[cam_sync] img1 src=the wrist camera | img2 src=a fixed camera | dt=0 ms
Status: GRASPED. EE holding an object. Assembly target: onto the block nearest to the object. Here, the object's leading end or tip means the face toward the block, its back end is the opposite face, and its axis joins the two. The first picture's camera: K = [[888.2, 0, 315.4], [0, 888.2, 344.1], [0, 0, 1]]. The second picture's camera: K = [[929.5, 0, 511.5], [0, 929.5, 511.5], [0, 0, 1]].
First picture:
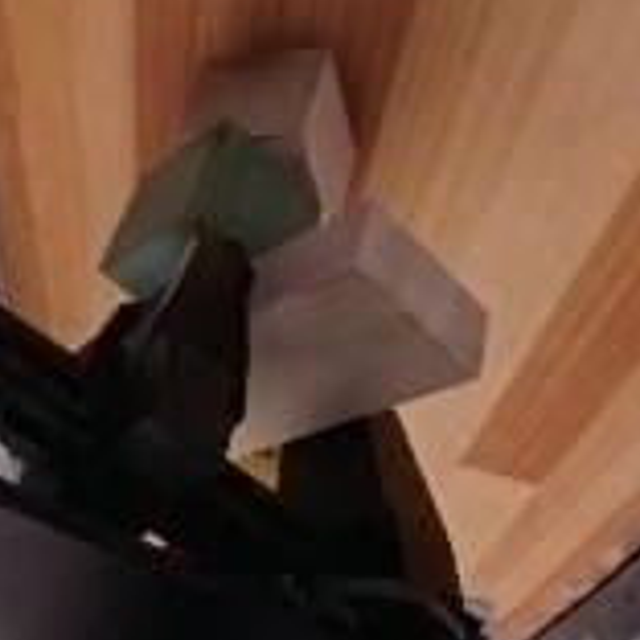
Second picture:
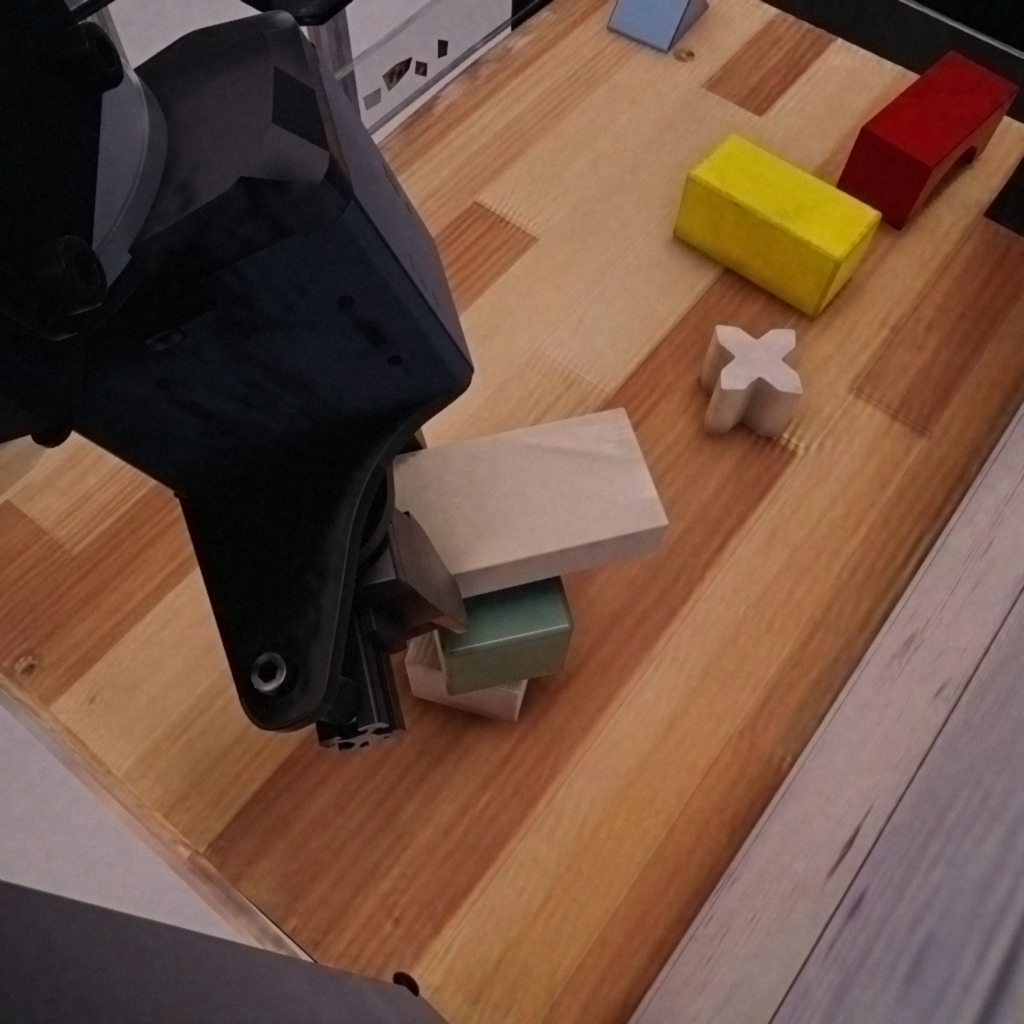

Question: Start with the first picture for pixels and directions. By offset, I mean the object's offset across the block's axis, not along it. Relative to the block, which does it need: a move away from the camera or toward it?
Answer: away
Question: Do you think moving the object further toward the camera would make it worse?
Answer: Yes
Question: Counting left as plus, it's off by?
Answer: -12.5 mm
